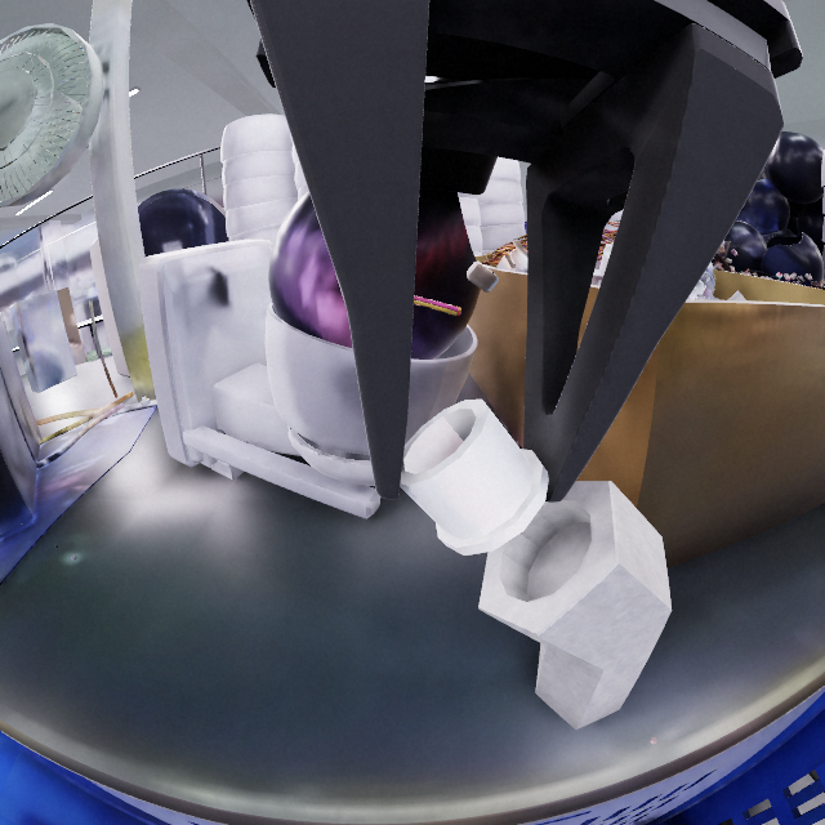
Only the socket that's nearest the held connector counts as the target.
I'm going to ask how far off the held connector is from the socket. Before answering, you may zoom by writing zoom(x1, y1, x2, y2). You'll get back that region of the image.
zoom(330, 370, 640, 680)
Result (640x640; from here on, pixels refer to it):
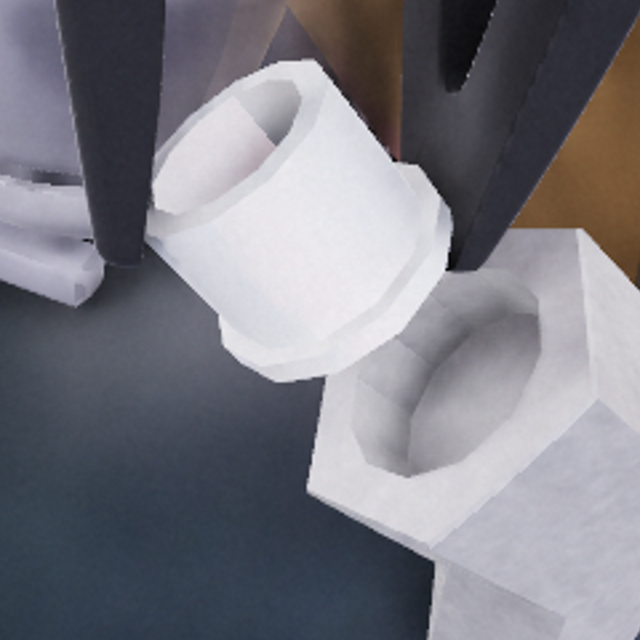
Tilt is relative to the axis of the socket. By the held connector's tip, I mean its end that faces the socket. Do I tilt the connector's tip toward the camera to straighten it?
Yes.
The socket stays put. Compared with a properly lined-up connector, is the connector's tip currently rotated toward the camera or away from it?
The tip is rotated 4° away from the camera.
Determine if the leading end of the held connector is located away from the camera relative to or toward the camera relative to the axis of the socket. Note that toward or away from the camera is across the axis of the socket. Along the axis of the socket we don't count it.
Toward
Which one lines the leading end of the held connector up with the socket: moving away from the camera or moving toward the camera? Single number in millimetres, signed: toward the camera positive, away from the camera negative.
-1.7
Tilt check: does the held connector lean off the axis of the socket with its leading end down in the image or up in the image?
Down
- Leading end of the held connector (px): x=338, y=273
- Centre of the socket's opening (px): x=441, y=367
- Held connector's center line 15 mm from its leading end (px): x=240, y=161
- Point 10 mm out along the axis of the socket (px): x=380, y=321
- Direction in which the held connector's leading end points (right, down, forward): [0.62, 0.72, 0.31]
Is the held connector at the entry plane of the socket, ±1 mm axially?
No
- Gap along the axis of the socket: 18.3 mm
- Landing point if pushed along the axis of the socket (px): x=456, y=365
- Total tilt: 10°
